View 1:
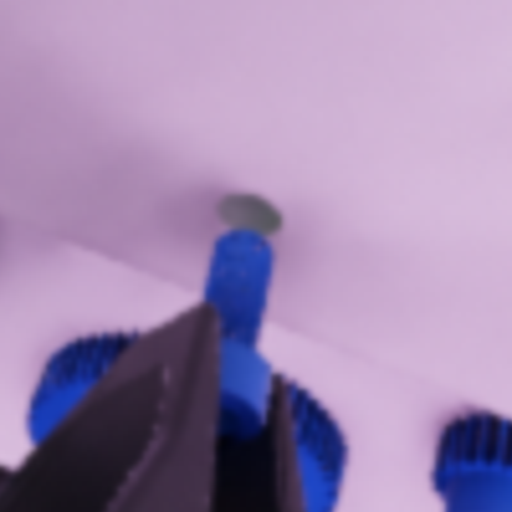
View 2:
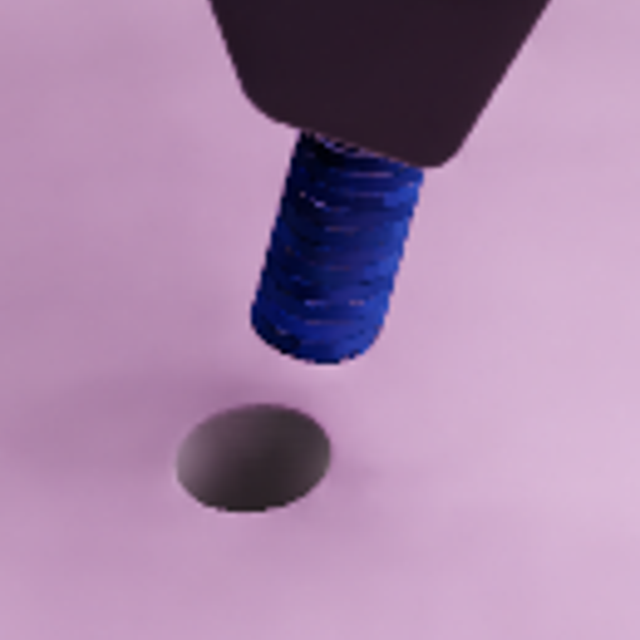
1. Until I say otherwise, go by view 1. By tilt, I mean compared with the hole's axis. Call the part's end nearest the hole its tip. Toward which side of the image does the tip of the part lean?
Left
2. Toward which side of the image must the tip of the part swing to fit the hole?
Right
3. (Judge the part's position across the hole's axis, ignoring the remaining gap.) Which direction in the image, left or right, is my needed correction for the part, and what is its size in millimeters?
Left, 0.9 mm
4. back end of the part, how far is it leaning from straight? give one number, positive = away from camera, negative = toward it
-6°
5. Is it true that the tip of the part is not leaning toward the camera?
Yes
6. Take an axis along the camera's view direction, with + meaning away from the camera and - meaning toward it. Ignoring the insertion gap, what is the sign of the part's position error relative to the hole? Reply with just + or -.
-
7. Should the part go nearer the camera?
No
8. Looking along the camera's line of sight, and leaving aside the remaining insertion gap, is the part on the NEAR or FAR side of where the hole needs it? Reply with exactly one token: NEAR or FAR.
NEAR
